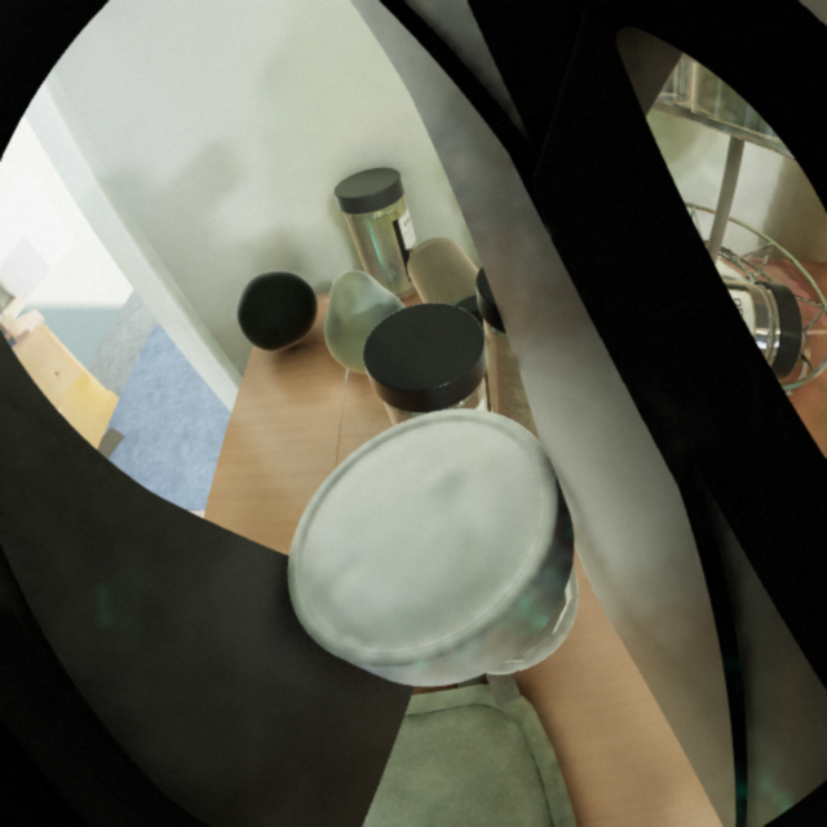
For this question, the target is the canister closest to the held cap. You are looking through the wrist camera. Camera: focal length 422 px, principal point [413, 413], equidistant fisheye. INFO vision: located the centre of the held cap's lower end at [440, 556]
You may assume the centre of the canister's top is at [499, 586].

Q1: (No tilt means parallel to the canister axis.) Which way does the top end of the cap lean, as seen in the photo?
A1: Left
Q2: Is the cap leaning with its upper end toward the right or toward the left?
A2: Its upper end is leaning toward the left.
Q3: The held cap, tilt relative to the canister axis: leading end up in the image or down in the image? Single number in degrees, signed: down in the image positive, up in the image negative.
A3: 13
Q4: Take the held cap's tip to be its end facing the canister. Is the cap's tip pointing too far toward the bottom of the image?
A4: Yes
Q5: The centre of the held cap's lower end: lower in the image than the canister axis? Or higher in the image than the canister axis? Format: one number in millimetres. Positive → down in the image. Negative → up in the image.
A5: 1.5
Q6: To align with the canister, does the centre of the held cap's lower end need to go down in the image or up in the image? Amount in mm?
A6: 1.5 mm up
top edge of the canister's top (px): [494, 515]
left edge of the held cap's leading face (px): [332, 577]
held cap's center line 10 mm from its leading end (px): [411, 523]
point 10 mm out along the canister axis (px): [499, 576]
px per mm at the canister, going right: 4.4
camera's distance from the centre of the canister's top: 9.9 cm
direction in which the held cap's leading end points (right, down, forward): [0.46, 0.69, 0.56]
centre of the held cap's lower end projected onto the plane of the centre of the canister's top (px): [460, 596]
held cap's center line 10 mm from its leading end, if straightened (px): [430, 536]
